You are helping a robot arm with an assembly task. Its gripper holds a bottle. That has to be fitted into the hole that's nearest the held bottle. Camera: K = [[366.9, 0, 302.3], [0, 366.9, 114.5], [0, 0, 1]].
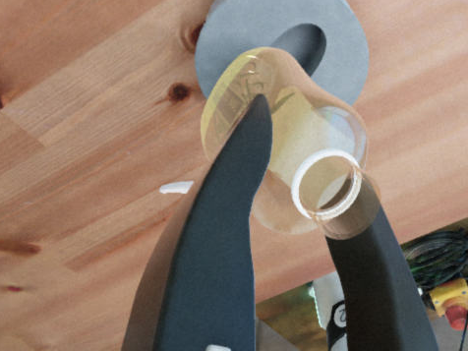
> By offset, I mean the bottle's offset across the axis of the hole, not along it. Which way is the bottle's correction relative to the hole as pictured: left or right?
Right
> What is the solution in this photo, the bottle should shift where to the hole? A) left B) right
B
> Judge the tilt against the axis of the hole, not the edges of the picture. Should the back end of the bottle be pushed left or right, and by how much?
Left, 15.9°
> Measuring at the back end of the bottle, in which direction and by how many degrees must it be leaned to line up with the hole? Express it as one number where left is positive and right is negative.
+15.9°
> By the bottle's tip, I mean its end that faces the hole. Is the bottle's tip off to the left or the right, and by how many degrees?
The left, 15.9°
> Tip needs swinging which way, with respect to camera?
Toward the camera.
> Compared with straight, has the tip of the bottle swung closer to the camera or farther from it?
farther
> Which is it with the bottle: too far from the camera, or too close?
Too far from the camera, 7.4 mm.
